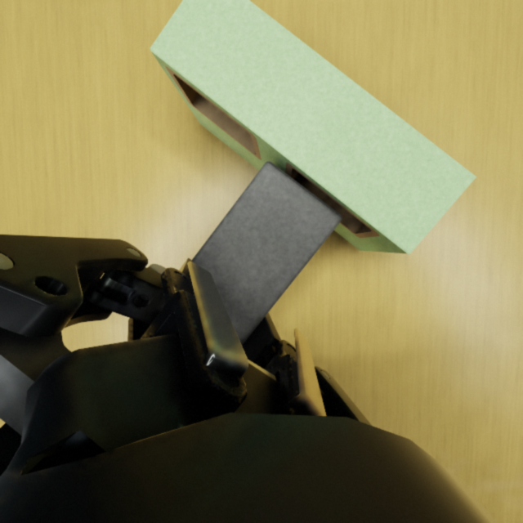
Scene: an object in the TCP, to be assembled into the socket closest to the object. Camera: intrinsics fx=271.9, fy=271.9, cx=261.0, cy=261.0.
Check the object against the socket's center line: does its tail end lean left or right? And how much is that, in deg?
1 degree right
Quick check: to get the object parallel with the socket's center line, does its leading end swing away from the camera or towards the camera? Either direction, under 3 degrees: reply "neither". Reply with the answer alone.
neither
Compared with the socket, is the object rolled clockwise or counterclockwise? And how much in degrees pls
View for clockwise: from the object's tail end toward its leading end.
0 degrees
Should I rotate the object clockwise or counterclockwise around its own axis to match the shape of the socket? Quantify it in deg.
0 degrees
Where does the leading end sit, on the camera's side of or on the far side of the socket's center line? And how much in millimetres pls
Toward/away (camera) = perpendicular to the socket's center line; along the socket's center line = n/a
Hard to tell from this view: probably between 2.0 mm to the far side and 12.0 mm to the far side. I'd look again from closer, or from another side.
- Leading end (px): (303, 193)
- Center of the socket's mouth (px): (326, 204)
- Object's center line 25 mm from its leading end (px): (276, 228)
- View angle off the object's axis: 78 degrees
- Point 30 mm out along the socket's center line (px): (292, 246)
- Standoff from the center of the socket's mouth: 2.5 mm
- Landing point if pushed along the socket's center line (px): (306, 189)
